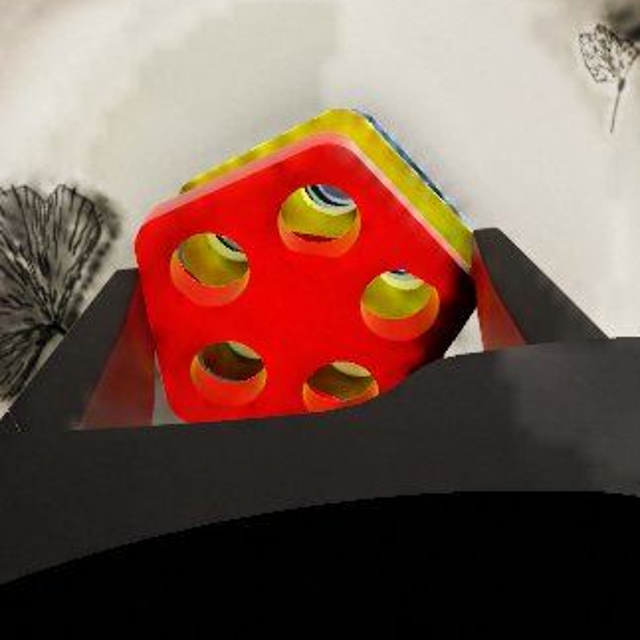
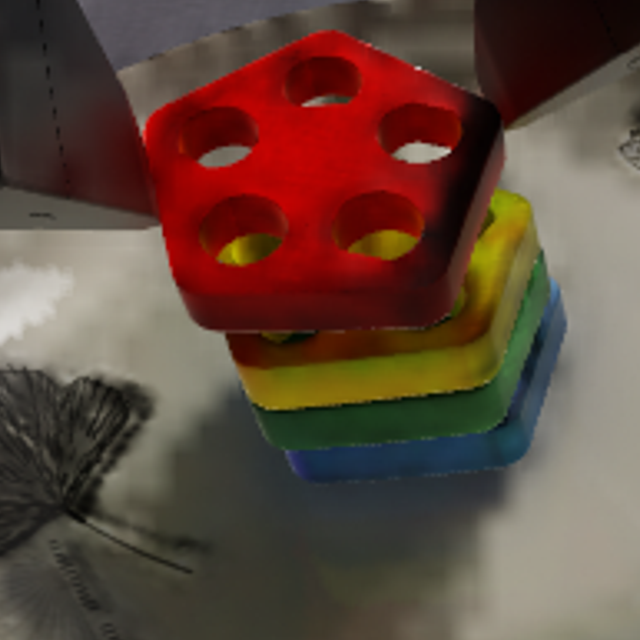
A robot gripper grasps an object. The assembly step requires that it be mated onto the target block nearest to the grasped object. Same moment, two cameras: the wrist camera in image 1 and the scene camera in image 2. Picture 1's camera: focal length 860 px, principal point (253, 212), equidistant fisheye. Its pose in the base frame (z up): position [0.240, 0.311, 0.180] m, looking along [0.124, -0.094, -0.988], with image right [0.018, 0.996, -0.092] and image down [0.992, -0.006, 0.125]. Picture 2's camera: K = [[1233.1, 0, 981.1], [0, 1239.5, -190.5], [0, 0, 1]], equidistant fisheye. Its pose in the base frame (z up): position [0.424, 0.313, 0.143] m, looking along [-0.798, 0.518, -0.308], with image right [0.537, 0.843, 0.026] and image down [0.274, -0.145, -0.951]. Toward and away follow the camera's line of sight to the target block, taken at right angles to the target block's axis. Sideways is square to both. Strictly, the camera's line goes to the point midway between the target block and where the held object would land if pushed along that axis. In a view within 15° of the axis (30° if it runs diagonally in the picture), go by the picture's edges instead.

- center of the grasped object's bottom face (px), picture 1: (300, 295)
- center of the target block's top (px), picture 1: (319, 267)
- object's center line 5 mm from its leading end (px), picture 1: (299, 309)
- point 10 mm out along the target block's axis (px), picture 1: (318, 278)
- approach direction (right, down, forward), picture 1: [0.09, -0.13, 0.99]
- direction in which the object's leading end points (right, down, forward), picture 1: [0.06, -0.34, 0.94]
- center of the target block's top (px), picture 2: (360, 252)
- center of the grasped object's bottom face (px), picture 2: (324, 199)
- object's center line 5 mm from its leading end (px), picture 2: (318, 175)
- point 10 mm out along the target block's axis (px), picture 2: (345, 197)
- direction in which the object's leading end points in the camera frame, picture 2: [-0.17, 0.87, 0.46]
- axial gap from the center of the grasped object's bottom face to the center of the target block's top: 11.9 mm
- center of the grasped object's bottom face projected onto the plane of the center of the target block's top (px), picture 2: (343, 266)
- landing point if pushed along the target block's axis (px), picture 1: (302, 280)

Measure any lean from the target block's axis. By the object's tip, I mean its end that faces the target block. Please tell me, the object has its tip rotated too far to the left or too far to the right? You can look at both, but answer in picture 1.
Too far to the left.

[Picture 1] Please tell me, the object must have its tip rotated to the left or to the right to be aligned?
To the right.

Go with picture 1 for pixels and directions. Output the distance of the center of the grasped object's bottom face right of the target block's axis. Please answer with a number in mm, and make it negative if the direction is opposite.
-2.9

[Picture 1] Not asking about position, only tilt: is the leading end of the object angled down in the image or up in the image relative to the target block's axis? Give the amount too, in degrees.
up, 12.6°

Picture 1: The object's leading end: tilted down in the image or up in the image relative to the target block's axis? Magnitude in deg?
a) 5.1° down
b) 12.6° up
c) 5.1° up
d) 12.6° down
b

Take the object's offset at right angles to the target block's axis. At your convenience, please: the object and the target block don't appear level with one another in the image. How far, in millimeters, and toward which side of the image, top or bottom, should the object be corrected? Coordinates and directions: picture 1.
Toward the top, 2.5 mm

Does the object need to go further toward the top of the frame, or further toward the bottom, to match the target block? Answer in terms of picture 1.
Further toward the top

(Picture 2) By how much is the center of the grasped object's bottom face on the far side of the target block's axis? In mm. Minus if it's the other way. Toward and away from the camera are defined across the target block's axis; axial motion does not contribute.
-2.3

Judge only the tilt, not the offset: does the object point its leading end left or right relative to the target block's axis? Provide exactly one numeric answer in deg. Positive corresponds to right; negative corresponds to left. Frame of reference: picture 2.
-1.0
